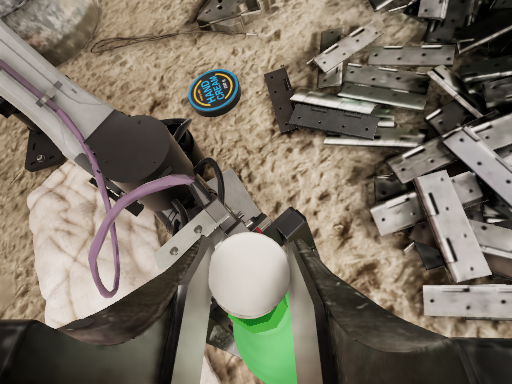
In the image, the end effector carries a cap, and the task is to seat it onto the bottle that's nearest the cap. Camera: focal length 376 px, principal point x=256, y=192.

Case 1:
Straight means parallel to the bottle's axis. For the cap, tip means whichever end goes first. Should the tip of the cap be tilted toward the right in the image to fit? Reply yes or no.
yes

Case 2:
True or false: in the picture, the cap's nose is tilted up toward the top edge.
True

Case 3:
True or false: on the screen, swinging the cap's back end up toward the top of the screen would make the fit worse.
False

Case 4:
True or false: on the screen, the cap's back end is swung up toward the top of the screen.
False

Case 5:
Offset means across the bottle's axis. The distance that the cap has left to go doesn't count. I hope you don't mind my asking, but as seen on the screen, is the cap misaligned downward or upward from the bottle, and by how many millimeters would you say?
Upward, 6 mm
